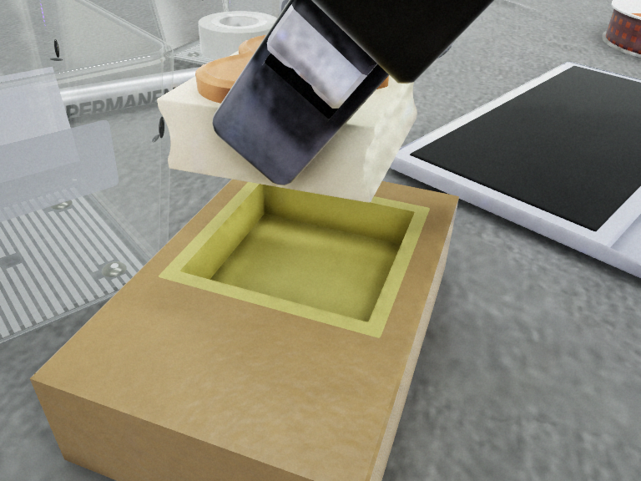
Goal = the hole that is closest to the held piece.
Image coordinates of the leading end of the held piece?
[303, 141]

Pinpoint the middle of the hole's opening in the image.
[306, 239]

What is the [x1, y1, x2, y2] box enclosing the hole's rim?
[179, 179, 414, 322]

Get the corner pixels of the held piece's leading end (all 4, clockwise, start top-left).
[168, 168], [257, 98], [416, 118], [370, 203]

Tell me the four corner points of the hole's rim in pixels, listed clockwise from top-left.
[263, 179], [414, 211], [368, 322], [179, 271]

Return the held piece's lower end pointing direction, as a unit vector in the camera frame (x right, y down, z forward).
[0.00, 0.83, 0.56]

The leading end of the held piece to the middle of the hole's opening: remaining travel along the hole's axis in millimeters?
27.3 mm

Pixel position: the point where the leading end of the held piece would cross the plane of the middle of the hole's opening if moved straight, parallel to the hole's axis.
[302, 226]

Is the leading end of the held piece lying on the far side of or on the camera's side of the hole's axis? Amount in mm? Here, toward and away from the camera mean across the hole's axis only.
6.6 mm to the far side

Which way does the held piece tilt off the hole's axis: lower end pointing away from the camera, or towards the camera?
Towards

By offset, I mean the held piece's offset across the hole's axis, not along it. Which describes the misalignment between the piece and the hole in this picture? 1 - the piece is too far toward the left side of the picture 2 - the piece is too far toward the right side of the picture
1

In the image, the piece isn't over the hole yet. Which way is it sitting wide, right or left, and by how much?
Left, 1.2 mm

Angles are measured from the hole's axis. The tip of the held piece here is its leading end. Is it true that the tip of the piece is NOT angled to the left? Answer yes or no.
yes

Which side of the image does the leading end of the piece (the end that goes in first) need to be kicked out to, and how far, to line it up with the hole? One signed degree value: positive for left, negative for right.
1.6°
